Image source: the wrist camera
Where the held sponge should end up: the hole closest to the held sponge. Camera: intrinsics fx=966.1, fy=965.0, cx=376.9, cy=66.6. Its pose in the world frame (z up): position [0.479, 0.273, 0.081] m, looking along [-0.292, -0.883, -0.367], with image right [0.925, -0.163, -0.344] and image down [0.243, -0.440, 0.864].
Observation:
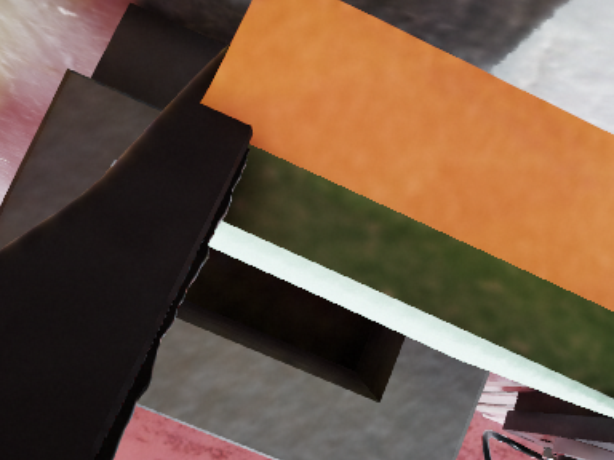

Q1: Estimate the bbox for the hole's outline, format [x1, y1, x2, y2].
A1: [59, 158, 424, 402]

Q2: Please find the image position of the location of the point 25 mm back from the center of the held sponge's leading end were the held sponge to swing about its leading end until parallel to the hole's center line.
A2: [348, 251]

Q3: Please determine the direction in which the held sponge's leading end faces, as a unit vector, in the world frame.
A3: [-0.45, -0.88, -0.13]

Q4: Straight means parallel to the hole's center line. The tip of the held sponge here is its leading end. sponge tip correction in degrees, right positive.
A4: 2.6

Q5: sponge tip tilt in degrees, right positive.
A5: -2.6

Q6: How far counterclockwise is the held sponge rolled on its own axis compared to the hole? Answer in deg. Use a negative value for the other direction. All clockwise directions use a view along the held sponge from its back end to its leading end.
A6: -1.0

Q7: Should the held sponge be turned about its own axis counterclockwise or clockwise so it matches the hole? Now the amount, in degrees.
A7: 1.0 deg counterclockwise

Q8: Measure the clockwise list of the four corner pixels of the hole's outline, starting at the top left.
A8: [112, 158], [424, 292], [379, 402], [59, 271]

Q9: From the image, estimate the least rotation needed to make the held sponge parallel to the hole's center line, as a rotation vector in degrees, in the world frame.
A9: [4, -2, 1]

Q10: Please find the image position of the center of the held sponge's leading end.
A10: [329, 240]

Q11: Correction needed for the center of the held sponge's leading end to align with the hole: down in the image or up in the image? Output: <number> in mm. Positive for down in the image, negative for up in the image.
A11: 8.9

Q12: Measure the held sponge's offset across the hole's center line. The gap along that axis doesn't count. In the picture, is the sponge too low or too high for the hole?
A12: It's too high in the picture.

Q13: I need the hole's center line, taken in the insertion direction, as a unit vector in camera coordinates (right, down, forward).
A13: [-0.18, 0.10, 0.98]

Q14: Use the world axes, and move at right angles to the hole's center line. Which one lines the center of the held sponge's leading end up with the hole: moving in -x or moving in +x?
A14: -x

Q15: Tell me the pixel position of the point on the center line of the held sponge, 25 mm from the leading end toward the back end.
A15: [355, 240]

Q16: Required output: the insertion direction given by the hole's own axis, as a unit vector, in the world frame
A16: [-0.43, -0.88, -0.21]

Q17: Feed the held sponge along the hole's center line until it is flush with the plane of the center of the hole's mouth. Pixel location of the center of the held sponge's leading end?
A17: [324, 237]

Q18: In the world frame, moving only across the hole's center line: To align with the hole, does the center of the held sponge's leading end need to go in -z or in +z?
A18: +z

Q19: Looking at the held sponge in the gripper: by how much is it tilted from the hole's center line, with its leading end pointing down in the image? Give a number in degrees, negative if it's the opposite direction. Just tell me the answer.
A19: 4.1

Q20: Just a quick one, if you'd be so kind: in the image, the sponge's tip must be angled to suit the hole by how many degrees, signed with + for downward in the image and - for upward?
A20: -4.1°

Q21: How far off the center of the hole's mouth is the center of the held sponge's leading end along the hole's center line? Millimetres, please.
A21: Unclear from nearly end-on: probably 0 to 19 mm. A side view would help.
